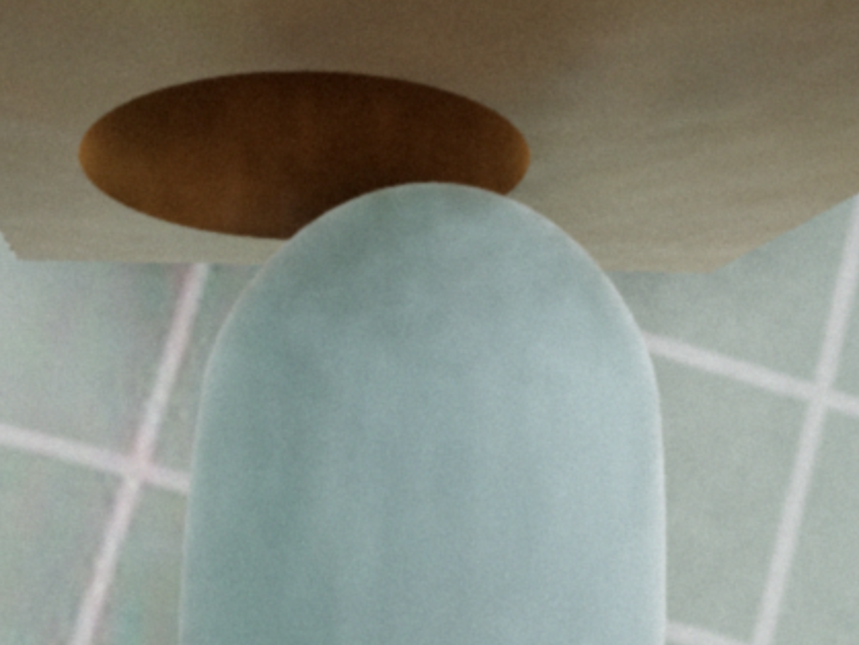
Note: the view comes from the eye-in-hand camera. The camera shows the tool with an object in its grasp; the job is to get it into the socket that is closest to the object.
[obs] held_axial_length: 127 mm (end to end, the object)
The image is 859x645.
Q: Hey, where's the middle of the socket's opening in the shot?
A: (312, 173)
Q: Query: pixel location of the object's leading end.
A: (439, 190)
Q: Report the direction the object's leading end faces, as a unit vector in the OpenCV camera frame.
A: [0.03, -0.96, 0.28]
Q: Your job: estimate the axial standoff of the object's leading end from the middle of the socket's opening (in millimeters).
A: 1.4 mm
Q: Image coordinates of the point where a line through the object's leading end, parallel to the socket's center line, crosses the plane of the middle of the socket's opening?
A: (438, 171)
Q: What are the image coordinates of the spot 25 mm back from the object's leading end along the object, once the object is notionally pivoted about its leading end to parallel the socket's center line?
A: (456, 562)
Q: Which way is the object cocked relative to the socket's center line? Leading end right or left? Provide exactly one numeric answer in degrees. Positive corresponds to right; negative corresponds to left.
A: 4
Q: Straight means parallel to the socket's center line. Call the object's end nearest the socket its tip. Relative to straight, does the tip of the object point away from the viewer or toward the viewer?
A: toward
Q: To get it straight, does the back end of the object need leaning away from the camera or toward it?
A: Toward the camera
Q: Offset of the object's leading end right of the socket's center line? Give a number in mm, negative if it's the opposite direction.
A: 9.1
